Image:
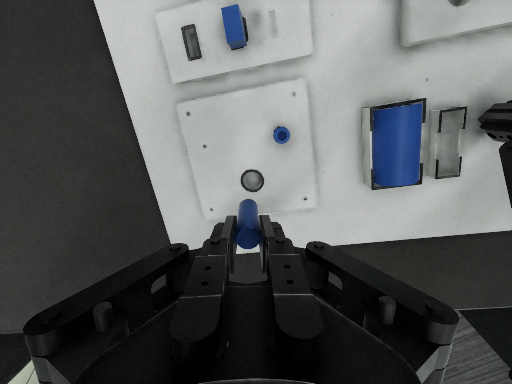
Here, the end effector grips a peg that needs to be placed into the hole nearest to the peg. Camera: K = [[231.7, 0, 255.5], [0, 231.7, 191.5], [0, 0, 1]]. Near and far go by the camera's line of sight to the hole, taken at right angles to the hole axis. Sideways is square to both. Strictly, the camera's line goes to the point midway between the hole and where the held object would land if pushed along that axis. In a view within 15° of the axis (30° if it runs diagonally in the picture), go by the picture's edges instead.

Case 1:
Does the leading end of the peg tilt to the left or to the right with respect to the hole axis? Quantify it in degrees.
left, 7 deg

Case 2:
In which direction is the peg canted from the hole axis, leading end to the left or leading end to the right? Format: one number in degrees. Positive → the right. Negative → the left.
-7

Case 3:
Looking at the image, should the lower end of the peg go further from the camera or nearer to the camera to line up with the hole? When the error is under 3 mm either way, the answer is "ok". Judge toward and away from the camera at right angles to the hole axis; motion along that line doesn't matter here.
nearer

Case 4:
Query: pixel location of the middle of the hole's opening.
(252, 180)

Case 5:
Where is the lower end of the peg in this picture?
(248, 207)

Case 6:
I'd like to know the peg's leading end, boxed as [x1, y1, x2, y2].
[238, 198, 257, 216]

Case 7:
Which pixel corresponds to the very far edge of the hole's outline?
(249, 189)

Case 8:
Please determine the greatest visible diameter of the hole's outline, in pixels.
19 px

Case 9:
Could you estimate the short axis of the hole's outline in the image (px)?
18 px

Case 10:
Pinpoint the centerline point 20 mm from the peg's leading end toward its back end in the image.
(248, 218)

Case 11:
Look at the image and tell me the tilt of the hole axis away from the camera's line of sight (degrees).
17 deg

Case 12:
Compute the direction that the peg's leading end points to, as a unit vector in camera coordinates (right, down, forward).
[-0.02, -0.33, 0.94]

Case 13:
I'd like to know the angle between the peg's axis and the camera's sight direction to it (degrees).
23 deg

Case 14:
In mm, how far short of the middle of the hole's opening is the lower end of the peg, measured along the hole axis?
Hard to tell at this size: probably 7 to 29 mm. A closer look would settle it.

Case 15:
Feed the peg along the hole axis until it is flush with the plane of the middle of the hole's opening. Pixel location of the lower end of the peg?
(251, 197)

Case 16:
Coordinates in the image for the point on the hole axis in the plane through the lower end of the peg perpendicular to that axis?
(248, 189)

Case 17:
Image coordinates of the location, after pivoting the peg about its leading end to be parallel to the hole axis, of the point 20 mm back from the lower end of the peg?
(244, 217)
